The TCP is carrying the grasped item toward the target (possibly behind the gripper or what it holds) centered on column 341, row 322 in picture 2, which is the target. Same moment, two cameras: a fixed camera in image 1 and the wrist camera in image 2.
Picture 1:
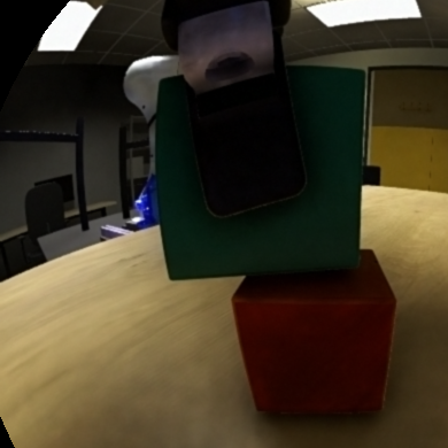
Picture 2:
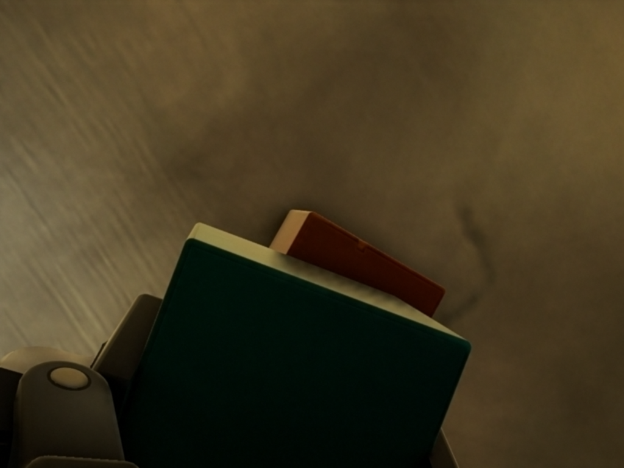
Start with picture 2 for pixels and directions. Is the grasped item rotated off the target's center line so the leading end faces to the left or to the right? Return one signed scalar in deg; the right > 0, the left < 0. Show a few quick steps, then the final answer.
Leading end at x=260, y=361
50 mm back along its center line: x=277, y=439
If it were straight, that would be at x=285, y=435
The difference has a component of 8.0 px to the left
At about 6.24 px/mm, that's 8.0 / 6.24 = 1.3 mm
Its back end leans asin(1.3 / 50) = 1° that way, so its leading end points to the right
=> 1

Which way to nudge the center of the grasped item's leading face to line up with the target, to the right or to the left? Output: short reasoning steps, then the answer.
Leading end at x=260, y=361, target at x=341, y=322
Gap along the axis ≈ 1.6 mm
Pushed straight on, it lands at x=259, y=359
Its miss has a component of 81.9 px to the left
Scale that way ≈ 4.22 px/mm
Offset = 81.9 / 4.22 = 19.4 mm
=> Right

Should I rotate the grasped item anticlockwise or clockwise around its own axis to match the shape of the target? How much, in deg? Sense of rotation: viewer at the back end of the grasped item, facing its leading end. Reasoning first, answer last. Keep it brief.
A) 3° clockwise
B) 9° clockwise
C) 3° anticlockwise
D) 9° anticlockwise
Across its leading end, its midline runs from x=156, y=325 to x=359, y=395
Matched to the target, that would run from x=164, y=309 to x=352, y=410
So it's rolled about 9° anticlockwise
=> B

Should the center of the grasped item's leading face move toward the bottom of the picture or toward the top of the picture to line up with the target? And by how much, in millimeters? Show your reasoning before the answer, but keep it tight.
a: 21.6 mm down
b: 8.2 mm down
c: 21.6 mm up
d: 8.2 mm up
Leading end at x=260, y=361, target at x=341, y=322
Gap along the axis ≈ 1.6 mm
Pushed straight on, it lands at x=259, y=359
Its miss has a component of 34.6 px toward the bottom of the picture
Scale that way ≈ 4.21 px/mm
Offset = 34.6 / 4.21 = 8.2 mm
=> d

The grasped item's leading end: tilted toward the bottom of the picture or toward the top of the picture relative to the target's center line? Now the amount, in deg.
Up, 1°
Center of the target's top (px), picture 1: x=315, y=267
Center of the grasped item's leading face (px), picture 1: x=267, y=248
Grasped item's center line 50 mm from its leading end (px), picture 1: x=265, y=93
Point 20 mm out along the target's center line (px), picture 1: x=316, y=196
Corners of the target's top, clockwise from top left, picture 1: x=264, y=246, x=373, y=247, x=399, y=298, x=227, y=297
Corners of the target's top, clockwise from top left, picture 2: x=311, y=209, x=450, y=290, x=370, y=431, x=228, y=356
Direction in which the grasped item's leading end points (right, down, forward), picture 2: [-0.13, -0.07, 0.99]
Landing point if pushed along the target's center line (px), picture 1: x=267, y=252

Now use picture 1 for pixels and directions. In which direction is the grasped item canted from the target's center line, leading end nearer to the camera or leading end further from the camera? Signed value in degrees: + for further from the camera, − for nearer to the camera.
-1
